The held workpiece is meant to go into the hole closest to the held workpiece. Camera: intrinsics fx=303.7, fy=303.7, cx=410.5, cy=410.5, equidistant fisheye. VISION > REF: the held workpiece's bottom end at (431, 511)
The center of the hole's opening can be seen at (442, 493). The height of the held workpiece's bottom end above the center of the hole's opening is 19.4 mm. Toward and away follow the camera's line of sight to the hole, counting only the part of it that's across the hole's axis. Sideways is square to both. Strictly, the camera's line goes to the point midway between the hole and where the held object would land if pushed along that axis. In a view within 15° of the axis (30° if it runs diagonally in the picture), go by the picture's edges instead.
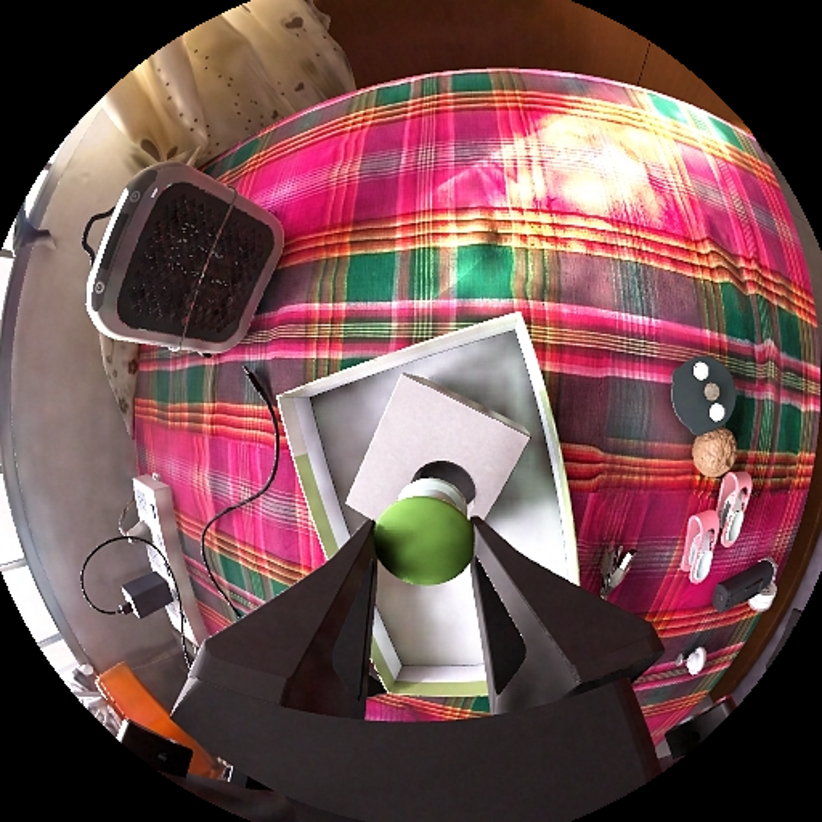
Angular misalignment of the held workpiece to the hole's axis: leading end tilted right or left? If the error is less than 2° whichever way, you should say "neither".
Left

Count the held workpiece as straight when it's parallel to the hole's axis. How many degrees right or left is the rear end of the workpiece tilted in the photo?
7° right.

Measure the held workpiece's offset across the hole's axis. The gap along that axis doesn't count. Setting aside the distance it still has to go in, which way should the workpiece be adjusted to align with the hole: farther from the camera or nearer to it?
Nearer

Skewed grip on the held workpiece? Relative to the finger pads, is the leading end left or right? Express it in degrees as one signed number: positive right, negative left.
8

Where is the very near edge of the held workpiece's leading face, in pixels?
(449, 482)

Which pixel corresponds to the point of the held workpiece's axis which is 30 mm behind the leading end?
(423, 544)

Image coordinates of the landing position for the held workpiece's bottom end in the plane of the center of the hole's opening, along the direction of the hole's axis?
(440, 497)

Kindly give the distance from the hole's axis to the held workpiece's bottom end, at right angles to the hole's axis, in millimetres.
2.3 mm
